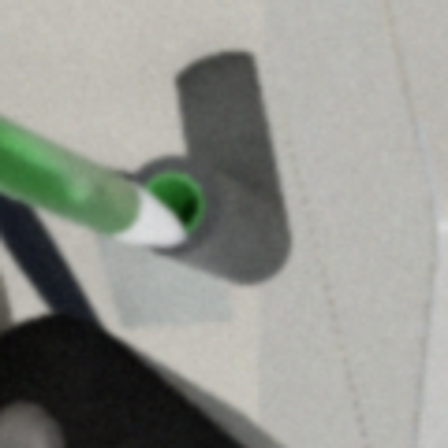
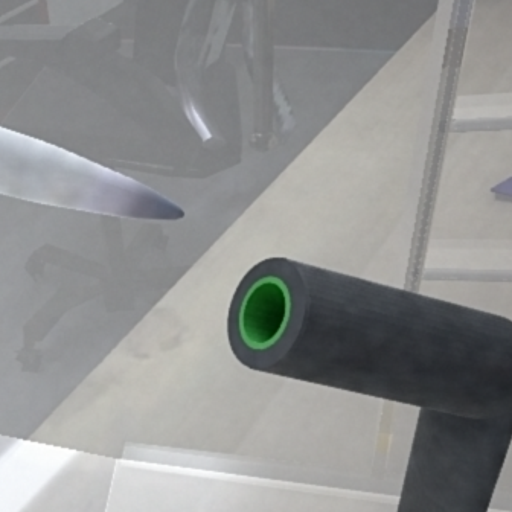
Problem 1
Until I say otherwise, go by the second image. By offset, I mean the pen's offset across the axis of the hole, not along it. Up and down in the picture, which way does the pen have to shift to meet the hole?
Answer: Down
